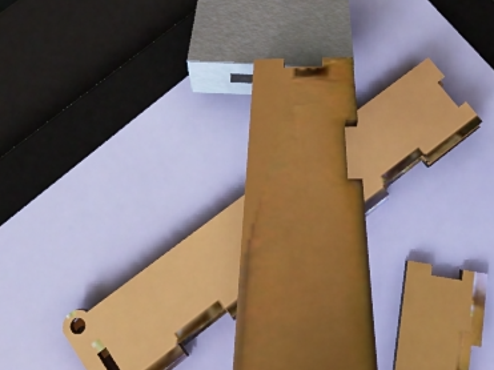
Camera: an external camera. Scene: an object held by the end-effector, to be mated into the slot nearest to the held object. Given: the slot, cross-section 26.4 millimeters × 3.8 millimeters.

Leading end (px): [303, 61]
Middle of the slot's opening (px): [277, 79]
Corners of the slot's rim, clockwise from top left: [230, 73], [324, 77], [323, 86], [230, 82]
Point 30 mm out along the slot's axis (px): [274, 169]
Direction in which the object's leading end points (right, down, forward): [0.05, -0.82, 0.58]
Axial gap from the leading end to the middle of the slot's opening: 2.7 mm
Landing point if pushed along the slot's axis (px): [303, 54]
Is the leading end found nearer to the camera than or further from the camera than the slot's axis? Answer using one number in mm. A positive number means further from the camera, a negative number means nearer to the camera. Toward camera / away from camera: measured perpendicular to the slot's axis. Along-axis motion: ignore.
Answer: -9.9
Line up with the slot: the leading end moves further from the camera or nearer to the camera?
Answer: Further
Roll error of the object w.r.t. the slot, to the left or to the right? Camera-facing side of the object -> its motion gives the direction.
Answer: Left
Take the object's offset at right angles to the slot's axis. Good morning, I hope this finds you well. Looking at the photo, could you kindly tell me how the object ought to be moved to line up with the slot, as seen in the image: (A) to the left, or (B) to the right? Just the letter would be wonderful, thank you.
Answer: A
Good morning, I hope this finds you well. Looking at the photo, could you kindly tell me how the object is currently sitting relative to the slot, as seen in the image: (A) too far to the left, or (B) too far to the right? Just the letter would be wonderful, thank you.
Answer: B
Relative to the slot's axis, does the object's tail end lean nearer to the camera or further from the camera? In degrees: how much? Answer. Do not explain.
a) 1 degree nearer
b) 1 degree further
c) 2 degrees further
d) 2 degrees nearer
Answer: c
